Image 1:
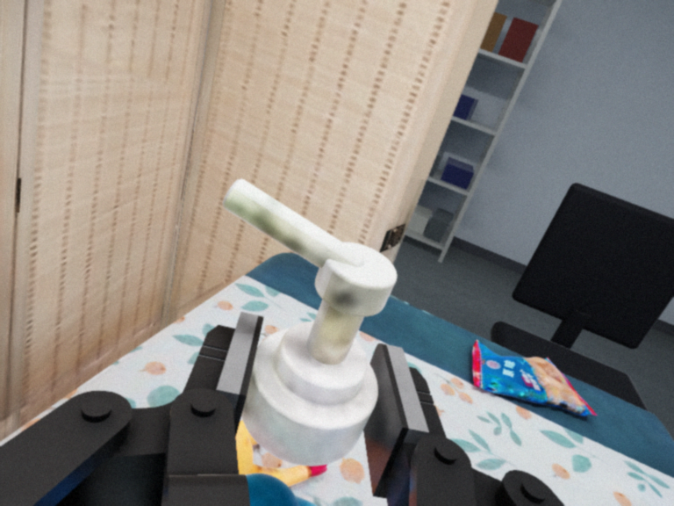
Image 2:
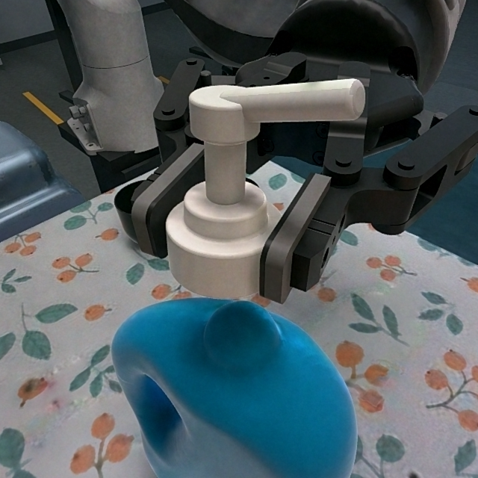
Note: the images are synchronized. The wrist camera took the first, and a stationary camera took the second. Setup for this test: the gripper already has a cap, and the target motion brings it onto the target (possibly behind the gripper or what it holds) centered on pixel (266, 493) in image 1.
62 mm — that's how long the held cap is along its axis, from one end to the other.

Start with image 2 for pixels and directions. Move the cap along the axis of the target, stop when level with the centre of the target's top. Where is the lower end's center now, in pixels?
(231, 320)

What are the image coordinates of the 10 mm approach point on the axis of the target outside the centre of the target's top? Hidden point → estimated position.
(238, 298)

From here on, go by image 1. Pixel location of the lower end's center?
(301, 410)

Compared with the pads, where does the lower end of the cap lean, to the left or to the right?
Left

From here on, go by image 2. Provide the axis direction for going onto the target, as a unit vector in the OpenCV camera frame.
[0.05, 0.74, 0.67]

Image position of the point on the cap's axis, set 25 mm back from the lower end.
(225, 194)

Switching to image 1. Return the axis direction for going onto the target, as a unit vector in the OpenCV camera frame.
[-0.31, 0.87, 0.38]

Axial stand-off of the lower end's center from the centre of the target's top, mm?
31 mm

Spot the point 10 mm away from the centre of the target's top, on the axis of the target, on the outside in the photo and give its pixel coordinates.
(275, 470)

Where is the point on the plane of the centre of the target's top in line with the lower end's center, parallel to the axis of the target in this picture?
(273, 484)

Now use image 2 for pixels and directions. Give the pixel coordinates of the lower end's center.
(225, 261)

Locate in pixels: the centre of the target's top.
(239, 315)

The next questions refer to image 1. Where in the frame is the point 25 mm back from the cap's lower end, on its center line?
(327, 348)

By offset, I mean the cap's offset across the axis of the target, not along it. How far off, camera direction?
4 mm too far from the camera.

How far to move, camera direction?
4 mm toward the camera.

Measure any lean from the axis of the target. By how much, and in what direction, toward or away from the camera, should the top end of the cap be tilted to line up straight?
7° away from the camera

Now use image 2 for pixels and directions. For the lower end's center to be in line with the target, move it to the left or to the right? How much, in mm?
3 mm right
